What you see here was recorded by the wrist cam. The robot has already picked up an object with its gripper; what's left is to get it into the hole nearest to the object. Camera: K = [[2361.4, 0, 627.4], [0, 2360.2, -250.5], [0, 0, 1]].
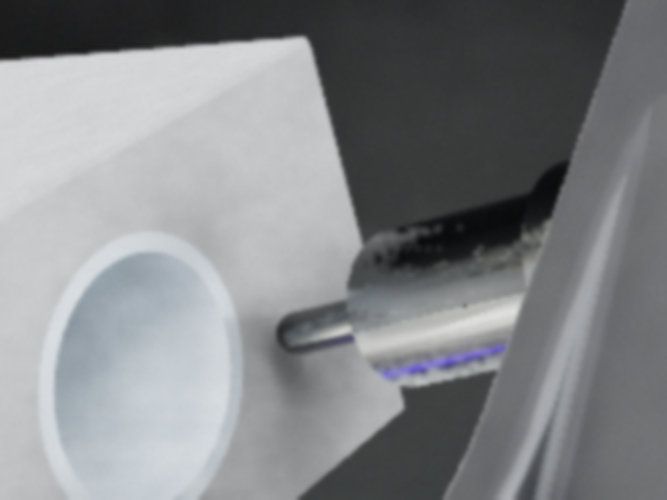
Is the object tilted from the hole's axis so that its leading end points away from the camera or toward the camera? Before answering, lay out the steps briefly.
If it were straight, the object would be seen about 50° from end-on
It's seen about 43° from end-on
Its rear end leans 50 - 43 = 7° toward the camera, so its leading end points away from the camera
Answer: away
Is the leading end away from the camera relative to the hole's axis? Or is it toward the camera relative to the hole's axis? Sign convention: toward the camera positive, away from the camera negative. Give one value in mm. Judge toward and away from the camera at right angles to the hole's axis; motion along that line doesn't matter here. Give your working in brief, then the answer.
Leading end at [282, 336], hole at [145, 379]
Gap along the axis ≈ 0.8 mm
Pushed straight in, it lands at [271, 336]
Its miss has a component of 122.8 px away from the camera
Scale that way ≈ 13.09 px/mm
Offset = 122.8 / 13.09 = 9.4 mm
Answer: -9.4
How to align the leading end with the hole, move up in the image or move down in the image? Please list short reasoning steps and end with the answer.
Leading end at [282, 336], hole at [145, 379]
Gap along the axis ≈ 0.8 mm
Pushed straight in, it lands at [271, 336]
Its miss has a component of 44.7 px up in the image
Scale that way ≈ 19.95 px/mm
Offset = 44.7 / 19.95 = 2.2 mm
Answer: down
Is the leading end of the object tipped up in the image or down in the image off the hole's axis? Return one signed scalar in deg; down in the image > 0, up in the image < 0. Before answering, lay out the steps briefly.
Leading end at [282, 336]
10 mm back along its center line: [414, 304]
If it were straight, that would be at [433, 337]
The difference has a component of 31.9 px up in the image
At about 20.15 px/mm, that's 31.9 / 20.15 = 1.6 mm
Its rear end leans asin(1.6 / 10) = 9° that way, so its leading end points down in the image
Answer: 9
